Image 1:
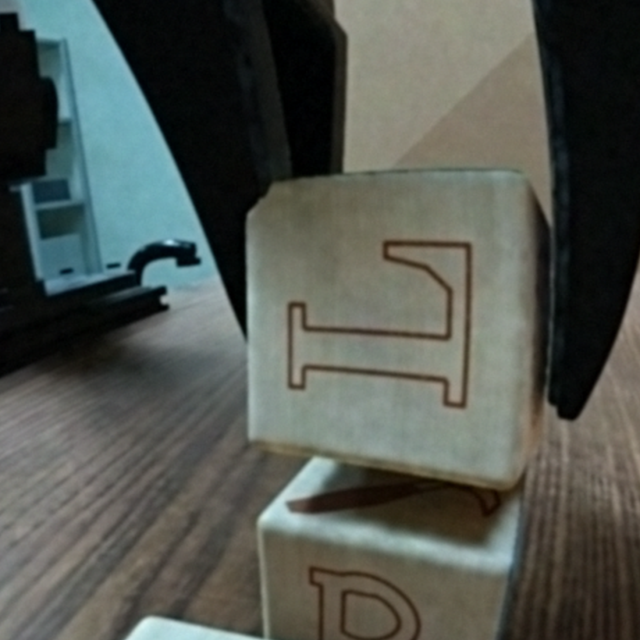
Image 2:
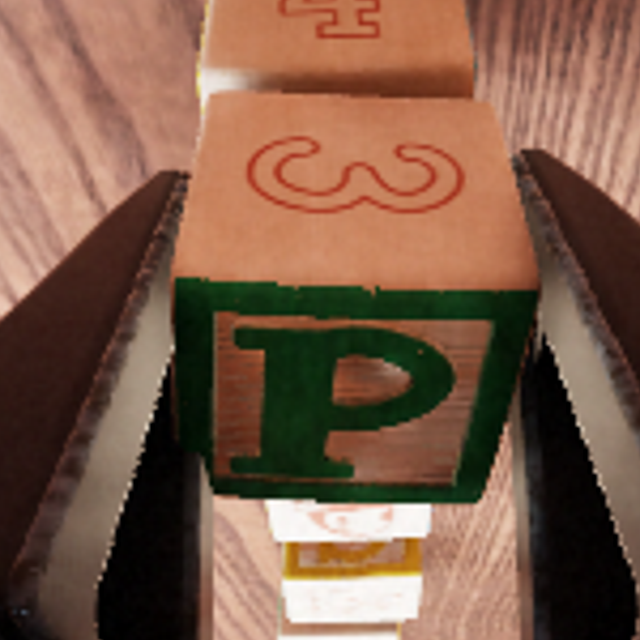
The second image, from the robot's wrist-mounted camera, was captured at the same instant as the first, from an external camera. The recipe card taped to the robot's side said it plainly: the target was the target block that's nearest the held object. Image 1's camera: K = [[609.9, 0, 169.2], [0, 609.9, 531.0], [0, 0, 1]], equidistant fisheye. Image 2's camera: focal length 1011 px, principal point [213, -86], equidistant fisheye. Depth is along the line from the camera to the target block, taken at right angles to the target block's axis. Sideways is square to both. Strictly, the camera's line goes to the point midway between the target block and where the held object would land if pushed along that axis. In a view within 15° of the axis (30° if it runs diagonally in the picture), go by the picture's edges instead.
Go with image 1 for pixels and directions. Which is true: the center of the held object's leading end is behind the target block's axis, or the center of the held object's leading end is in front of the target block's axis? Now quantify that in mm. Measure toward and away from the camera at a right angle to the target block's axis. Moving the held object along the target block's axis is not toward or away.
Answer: in front, 0.4 mm
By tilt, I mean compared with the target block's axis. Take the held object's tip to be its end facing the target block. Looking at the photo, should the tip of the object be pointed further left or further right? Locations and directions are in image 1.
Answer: It should be pointed further right.
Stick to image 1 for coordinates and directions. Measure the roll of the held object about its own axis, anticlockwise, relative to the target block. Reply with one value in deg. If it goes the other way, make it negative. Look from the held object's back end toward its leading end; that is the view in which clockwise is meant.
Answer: -5.3
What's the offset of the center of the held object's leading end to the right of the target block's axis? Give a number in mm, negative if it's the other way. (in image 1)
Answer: 0.1
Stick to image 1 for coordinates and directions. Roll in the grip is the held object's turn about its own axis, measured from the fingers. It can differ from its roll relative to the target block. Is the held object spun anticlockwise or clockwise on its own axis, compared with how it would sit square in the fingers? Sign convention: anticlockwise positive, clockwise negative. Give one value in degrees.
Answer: -6.2
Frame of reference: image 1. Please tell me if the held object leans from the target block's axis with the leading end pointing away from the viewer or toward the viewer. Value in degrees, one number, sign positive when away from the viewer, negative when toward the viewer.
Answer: -10.6
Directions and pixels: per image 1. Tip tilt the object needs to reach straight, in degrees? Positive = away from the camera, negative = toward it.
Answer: +10.6°
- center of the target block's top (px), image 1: [408, 480]
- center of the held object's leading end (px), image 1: [411, 444]
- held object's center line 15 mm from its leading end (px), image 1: [416, 320]
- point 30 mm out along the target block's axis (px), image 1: [408, 235]
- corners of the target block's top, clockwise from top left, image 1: [335, 427], [529, 453], [515, 565], [252, 516]
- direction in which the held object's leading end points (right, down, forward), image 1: [0.03, 0.94, 0.35]
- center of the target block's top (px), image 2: [340, 171]
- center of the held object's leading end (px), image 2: [342, 207]
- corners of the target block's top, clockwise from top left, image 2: [193, 75], [480, 64], [463, 248], [221, 256]
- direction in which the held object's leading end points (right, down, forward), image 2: [0.10, -0.36, 0.93]
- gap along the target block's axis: 5.1 mm
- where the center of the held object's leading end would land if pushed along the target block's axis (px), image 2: [341, 173]
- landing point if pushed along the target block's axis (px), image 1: [409, 482]
